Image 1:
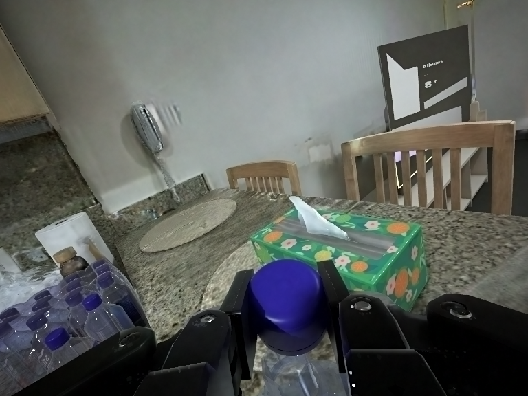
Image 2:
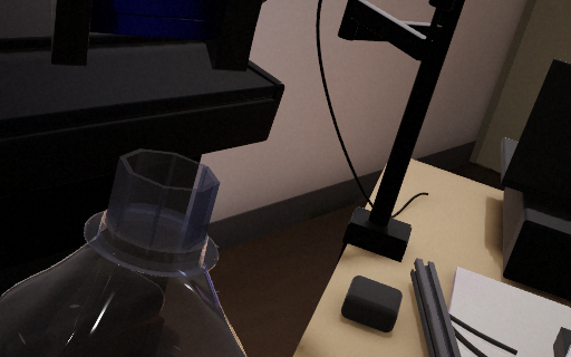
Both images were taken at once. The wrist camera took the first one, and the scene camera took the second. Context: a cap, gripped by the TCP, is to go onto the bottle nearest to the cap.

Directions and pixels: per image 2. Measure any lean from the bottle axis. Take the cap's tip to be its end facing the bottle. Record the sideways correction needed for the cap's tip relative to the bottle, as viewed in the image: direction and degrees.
Left, 11°
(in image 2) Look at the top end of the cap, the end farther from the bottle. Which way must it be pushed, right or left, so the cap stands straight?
Right
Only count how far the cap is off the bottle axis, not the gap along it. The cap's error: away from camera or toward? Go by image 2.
Away from the camera.
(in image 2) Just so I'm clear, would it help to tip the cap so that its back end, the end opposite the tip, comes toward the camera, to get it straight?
Yes
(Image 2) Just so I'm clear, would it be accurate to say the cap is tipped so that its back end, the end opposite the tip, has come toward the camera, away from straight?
No
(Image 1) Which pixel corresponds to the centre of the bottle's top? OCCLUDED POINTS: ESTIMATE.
[284, 360]
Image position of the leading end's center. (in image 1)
[290, 316]
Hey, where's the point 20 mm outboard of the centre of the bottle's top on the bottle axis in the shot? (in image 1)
[271, 329]
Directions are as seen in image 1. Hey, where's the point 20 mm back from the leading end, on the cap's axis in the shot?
[284, 286]
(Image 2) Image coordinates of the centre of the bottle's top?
[170, 169]
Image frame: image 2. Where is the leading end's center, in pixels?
[148, 35]
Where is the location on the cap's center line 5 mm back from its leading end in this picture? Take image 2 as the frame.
[150, 13]
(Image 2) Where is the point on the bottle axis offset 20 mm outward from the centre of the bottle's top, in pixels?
[190, 89]
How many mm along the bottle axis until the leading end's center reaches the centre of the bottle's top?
29.1 mm
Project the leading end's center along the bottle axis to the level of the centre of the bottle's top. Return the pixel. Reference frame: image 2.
[120, 154]
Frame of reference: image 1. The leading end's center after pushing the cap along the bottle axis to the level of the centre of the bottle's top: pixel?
[308, 365]
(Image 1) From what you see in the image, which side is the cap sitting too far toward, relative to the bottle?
The right
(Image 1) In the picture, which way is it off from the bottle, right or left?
right
